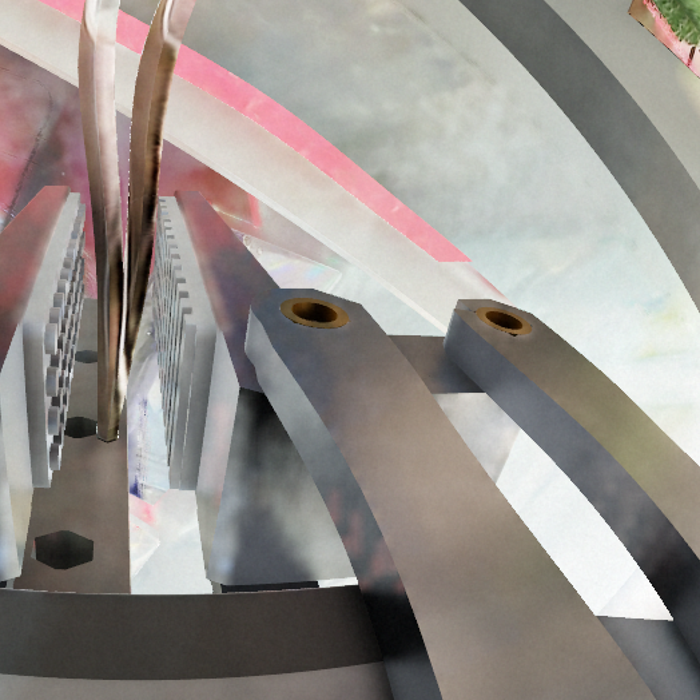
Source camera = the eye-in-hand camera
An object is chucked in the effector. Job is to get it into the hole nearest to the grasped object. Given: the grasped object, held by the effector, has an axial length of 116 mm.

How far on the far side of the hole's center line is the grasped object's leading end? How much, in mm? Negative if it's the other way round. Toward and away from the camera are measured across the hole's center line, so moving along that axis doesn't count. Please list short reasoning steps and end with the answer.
Leading end at [107, 435], hole at [78, 427]
Gap along the axis ≈ 1.3 mm
Pushed straight in, it lands at [106, 440]
Its miss has a component of 12.7 px nearer to the camera
Scale that way ≈ 2.18 px/mm
Offset = 12.7 / 2.18 = 5.8 mm
Answer: -5.8
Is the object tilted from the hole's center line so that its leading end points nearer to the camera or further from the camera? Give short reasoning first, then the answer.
If it were straight, the object would be seen about 60° from end-on
It's seen about 49° from end-on
Its rear end leans 60 - 49 = 11° nearer to the camera, so its leading end points further from the camera
Answer: further
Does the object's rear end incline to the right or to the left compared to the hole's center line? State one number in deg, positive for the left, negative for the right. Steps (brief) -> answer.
Leading end at [107, 435]
50 mm back along its center line: [122, 222]
If it were straight, that would be at [116, 210]
The difference has a component of 4.7 px to the right
At about 5.32 px/mm, that's 4.7 / 5.32 = 0.9 mm
Its rear end leans asin(0.9 / 50) = 1° that way, so its leading end points to the left
Answer: -1
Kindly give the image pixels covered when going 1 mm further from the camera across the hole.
2.1
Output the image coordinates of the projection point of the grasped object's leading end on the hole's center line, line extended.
[78, 422]
